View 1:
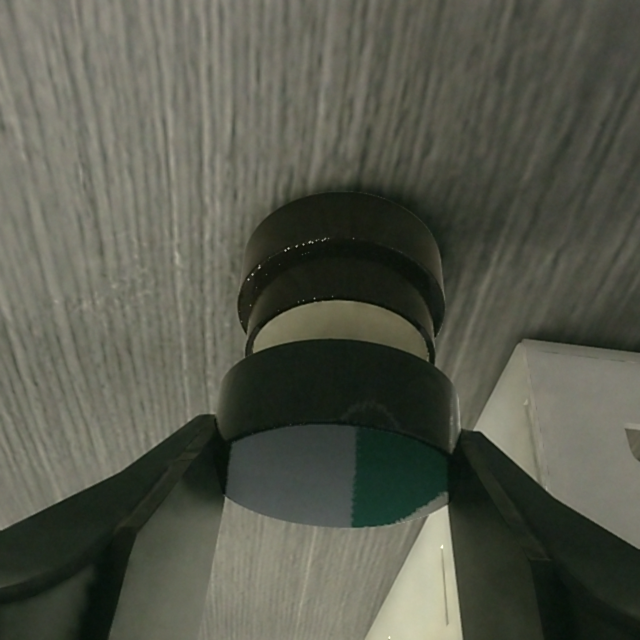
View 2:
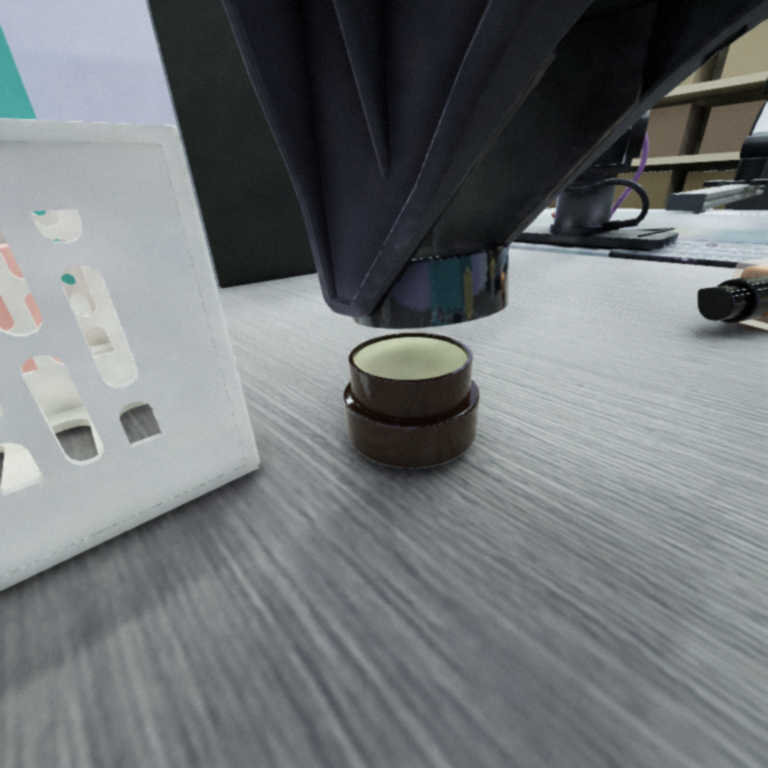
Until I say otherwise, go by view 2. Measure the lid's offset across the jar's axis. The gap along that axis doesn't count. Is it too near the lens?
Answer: Yes
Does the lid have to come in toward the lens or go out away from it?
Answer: out
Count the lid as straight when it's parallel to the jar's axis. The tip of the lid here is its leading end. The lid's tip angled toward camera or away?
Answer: toward
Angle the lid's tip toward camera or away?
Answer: away
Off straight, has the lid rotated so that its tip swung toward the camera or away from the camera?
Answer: Toward the camera
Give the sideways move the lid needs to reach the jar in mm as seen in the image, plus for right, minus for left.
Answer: -5.7 mm
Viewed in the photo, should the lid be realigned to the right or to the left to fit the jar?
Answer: Left
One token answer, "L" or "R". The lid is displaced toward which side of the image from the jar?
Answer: R
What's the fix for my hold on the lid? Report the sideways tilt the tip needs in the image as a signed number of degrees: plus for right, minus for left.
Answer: -5°
